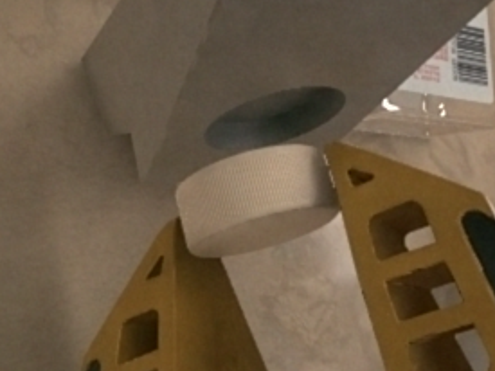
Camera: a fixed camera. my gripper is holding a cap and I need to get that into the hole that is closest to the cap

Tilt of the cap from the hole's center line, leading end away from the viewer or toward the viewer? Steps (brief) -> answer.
Leading end at (250, 177)
10 mm back along its center line: (262, 218)
If it were straight, that would be at (262, 219)
The difference has a component of 0.4 px toward the viewer
At about 0.85 px/mm, that's 0.4 / 0.85 = 0.5 mm
Its tail end leans asin(0.5 / 10) = 3° that way, so its leading end points away from the viewer
Answer: Away

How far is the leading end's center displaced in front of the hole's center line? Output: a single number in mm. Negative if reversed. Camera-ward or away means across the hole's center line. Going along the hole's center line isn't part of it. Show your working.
Leading end at (250, 177), hole at (275, 121)
Gap along the axis ≈ 12.3 mm
Pushed straight in, it lands at (237, 129)
Its miss has a component of 2.6 px toward the viewer
Scale that way ≈ 1.36 px/mm
Offset = 2.6 / 1.36 = 1.9 mm
Answer: 1.9

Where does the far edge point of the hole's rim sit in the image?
(279, 143)

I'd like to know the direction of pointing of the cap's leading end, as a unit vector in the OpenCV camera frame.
[-0.24, -0.85, 0.47]
